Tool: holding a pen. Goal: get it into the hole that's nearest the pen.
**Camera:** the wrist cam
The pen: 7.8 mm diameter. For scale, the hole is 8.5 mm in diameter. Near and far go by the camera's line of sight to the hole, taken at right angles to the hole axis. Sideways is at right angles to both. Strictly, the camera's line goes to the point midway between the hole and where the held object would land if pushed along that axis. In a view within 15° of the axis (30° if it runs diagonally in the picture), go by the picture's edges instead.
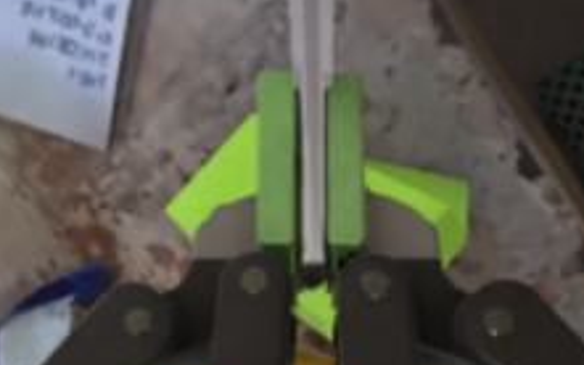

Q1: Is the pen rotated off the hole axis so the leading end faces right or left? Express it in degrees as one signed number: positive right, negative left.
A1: -12
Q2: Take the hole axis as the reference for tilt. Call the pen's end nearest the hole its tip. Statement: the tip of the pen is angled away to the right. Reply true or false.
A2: false
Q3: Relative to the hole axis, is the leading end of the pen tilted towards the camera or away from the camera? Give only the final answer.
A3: Away
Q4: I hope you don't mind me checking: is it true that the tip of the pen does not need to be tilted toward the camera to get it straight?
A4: No
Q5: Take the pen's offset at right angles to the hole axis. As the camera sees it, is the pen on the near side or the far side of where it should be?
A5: the far side
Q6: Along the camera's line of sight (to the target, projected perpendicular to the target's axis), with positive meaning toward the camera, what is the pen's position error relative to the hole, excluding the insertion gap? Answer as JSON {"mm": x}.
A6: {"mm": -4.5}
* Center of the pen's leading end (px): (317, 253)
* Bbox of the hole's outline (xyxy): [298, 262, 326, 288]
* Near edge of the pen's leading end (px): (323, 264)
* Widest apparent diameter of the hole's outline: 30 px
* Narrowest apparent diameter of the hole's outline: 23 px
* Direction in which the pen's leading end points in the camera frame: [0.11, 0.40, 0.91]
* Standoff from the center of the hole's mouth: 1.3 mm
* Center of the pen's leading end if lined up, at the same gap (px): (311, 272)
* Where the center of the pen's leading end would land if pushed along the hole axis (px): (318, 255)
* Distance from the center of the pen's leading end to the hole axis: 6.5 mm
